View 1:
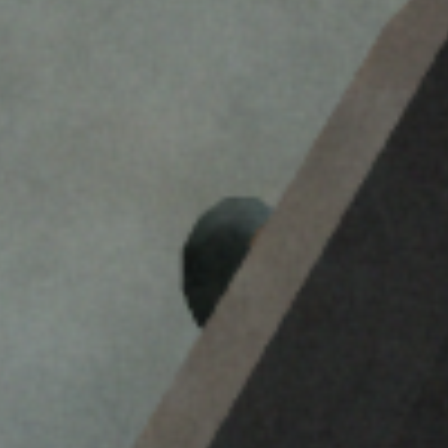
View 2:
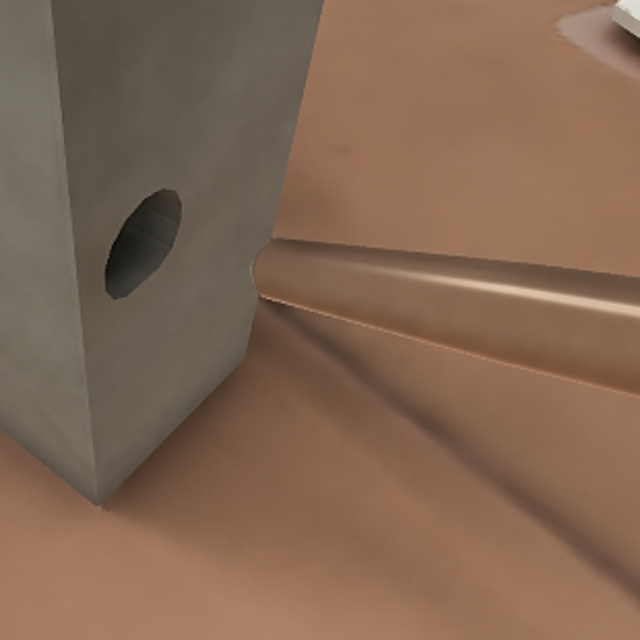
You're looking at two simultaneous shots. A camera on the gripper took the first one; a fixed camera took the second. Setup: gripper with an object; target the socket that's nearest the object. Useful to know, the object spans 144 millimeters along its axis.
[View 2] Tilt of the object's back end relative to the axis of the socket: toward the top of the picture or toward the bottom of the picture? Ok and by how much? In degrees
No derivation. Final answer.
14 degrees up
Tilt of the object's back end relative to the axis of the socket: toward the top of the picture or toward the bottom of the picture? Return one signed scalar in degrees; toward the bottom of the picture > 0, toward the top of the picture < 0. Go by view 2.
-14
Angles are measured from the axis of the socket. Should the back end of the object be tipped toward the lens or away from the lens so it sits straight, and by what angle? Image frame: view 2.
Away from the lens, 12°
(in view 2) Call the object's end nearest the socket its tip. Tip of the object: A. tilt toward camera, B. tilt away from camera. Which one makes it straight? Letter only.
A
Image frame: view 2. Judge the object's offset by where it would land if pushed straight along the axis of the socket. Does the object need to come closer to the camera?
No.
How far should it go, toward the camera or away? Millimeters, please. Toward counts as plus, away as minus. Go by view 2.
-1 mm
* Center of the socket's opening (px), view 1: (256, 277)
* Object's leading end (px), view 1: (283, 256)
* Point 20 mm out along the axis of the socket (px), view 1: (363, 198)
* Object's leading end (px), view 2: (258, 265)
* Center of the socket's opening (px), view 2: (144, 245)
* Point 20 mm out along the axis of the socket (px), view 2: (313, 334)
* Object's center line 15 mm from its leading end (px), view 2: (427, 297)
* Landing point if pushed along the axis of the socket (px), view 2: (155, 213)
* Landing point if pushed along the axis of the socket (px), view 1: (222, 302)
